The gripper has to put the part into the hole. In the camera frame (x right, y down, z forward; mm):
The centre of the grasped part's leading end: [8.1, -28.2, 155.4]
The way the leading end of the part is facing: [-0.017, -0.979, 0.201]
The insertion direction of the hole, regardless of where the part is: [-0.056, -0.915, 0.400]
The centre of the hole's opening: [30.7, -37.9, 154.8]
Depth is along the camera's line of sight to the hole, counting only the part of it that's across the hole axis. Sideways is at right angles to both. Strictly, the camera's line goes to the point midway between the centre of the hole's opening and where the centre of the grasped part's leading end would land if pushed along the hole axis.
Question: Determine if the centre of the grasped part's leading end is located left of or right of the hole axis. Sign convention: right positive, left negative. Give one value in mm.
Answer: -23.5
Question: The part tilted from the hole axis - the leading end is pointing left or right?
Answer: Right
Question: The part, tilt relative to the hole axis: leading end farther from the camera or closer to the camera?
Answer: Closer
